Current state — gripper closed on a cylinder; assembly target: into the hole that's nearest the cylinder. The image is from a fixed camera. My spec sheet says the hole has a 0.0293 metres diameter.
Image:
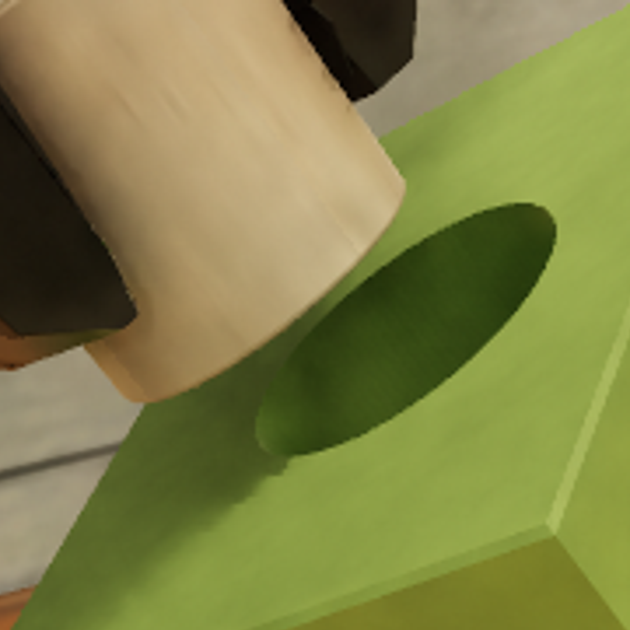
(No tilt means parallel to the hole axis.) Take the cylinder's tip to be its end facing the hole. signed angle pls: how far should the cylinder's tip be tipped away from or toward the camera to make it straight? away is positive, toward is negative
+4°

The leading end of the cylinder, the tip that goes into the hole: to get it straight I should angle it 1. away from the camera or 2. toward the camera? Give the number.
1

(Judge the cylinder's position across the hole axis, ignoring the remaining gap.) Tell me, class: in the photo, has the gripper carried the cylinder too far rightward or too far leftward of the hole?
It has carried it too far leftward.

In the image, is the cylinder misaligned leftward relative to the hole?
Yes

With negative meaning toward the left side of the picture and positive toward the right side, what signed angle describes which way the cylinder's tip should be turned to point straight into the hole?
+2°

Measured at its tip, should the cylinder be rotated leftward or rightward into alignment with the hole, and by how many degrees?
Rightward, 2°

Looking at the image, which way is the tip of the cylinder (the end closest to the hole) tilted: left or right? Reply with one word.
left

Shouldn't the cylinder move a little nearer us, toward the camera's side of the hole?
Yes

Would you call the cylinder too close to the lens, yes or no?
No

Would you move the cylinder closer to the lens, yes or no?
Yes
